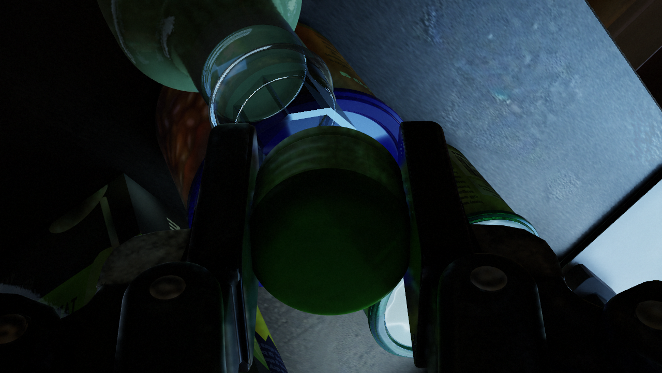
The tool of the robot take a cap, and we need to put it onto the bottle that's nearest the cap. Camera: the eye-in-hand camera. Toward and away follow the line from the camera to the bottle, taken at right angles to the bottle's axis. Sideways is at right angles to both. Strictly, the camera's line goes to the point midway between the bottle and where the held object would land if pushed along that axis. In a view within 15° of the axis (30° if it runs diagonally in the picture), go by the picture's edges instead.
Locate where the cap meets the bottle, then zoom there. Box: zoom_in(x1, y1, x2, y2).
zoom_in(190, 50, 460, 320)
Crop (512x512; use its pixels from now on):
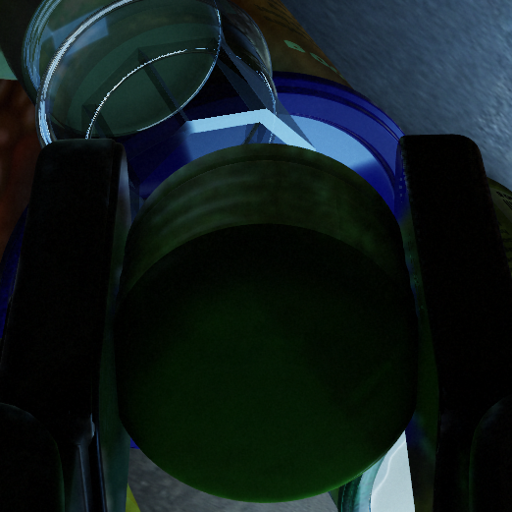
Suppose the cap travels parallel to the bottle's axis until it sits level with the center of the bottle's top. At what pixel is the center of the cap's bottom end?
[217, 201]
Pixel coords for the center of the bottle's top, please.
[220, 199]
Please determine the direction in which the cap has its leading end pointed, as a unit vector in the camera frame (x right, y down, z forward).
[0.00, -0.42, 0.91]
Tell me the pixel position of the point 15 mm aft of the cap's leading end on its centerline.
[265, 355]
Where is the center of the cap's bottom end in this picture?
[265, 276]
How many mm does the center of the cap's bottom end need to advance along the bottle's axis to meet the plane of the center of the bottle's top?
11.9 mm
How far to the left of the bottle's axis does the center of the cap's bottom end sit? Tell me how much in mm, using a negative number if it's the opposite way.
0.3
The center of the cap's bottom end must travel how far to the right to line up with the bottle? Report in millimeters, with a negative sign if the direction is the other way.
0.3
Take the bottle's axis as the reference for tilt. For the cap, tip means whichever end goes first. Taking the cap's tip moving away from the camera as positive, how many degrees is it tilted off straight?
24°
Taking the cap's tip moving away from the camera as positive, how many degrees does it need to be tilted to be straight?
-24°
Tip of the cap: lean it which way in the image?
Left
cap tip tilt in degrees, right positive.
13
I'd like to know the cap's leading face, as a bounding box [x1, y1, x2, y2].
[122, 141, 407, 400]
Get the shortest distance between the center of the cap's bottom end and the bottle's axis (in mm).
0.3 mm
